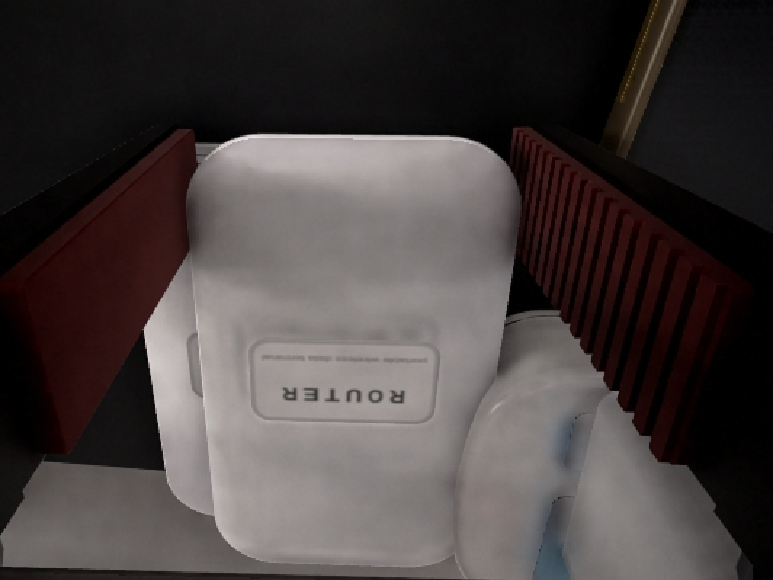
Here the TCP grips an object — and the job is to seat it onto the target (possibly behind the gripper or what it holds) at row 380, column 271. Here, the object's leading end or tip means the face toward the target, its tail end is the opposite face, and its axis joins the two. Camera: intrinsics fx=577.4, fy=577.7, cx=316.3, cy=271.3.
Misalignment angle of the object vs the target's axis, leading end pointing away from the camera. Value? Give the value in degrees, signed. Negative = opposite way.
4
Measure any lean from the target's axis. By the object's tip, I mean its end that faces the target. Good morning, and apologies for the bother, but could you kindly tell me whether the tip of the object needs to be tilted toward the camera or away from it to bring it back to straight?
Toward
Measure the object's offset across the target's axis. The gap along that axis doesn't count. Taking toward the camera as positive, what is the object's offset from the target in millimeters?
12.0 mm
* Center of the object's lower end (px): (346, 385)
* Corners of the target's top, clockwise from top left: (127, 182), (401, 187), (374, 523), (179, 516)
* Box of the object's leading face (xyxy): [179, 132, 532, 566]
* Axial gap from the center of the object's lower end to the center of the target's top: 14.5 mm
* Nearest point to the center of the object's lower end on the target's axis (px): (264, 421)
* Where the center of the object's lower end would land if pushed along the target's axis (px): (345, 347)
